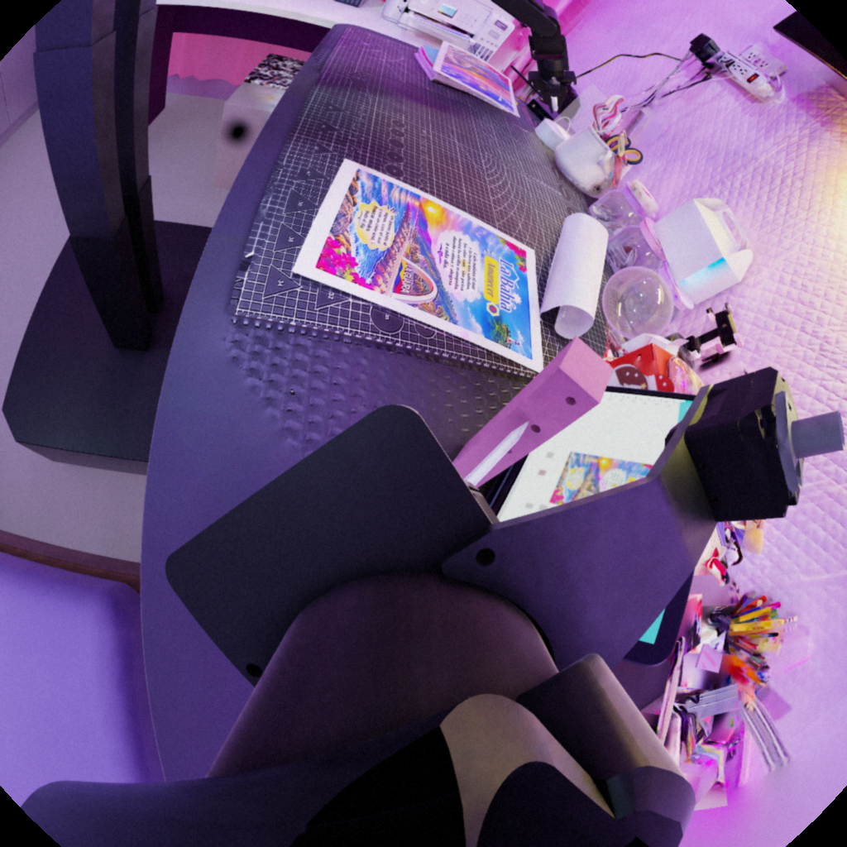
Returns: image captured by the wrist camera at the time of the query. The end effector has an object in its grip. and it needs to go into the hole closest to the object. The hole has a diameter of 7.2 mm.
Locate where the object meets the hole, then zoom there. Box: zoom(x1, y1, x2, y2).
zoom(480, 380, 580, 480)
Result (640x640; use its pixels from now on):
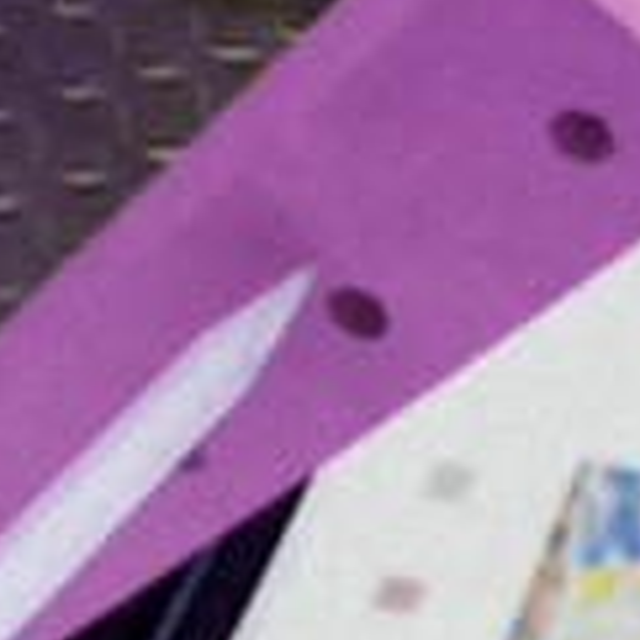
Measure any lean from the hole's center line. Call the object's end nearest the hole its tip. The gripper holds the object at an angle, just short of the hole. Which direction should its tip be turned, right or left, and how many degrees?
Left, 8 degrees
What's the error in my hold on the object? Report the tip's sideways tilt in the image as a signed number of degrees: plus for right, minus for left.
8°
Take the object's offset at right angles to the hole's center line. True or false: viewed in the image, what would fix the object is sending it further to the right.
True
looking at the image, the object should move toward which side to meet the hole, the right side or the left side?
the right side
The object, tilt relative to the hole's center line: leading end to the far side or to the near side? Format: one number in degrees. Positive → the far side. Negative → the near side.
11
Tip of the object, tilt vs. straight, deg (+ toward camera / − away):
-11°
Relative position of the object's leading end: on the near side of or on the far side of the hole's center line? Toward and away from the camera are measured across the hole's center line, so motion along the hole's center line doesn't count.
Near side
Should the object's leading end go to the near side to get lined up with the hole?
No
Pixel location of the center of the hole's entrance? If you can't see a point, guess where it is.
(357, 313)
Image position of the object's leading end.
(312, 269)
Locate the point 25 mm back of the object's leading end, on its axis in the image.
(194, 392)
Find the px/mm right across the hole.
9.9
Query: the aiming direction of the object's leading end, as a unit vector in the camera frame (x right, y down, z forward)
[0.63, -0.46, 0.63]
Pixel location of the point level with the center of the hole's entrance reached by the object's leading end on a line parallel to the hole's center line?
(314, 265)
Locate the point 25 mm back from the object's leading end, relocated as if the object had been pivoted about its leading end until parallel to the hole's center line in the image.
(207, 444)
